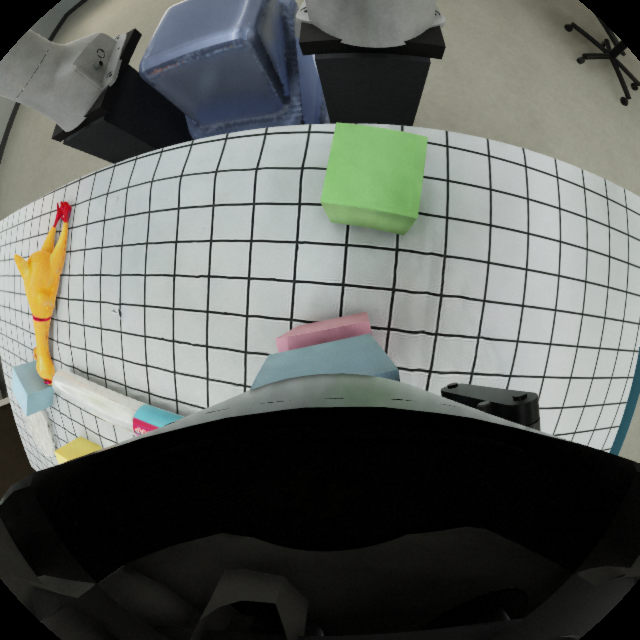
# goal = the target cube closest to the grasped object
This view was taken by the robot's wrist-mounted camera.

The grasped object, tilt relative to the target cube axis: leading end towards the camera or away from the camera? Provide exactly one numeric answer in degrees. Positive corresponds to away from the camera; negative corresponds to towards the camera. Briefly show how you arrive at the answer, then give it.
Leading end at [329, 391]
10 mm back along its center line: [329, 397]
If it were straight, that would be at [327, 396]
The difference has a component of 0.1 px away from the camera
At about 1.35 px/mm, that's 0.1 / 1.35 = 0.1 mm
Its tail end leans asin(0.1 / 10) = 1° that way, so its leading end points towards the camera
Answer: -1
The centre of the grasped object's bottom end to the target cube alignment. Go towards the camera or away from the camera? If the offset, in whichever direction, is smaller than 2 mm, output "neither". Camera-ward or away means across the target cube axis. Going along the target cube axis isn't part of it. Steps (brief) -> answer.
Leading end at [329, 391], target cube at [330, 375]
Gap along the axis ≈ 12.8 mm
Pushed straight on, it lands at [331, 384]
Its miss has a component of 8.6 px away from the camera
Scale that way ≈ 1.25 px/mm
Offset = 8.6 / 1.25 = 6.9 mm
Answer: Towards
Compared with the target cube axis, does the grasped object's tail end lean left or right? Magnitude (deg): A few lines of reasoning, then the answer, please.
Leading end at [329, 391]
10 mm back along its center line: [329, 397]
If it were straight, that would be at [327, 396]
The difference has a component of 2.4 px right
At about 1.48 px/mm, that's 2.4 / 1.48 = 1.6 mm
Its tail end leans asin(1.6 / 10) = 9° that way, so its leading end points left
Answer: 9 degrees right
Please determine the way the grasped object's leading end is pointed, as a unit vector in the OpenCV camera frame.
[-0.01, -0.18, 0.98]
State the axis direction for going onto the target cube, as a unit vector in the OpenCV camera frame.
[0.15, -0.12, 0.98]
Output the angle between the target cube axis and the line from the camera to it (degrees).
19
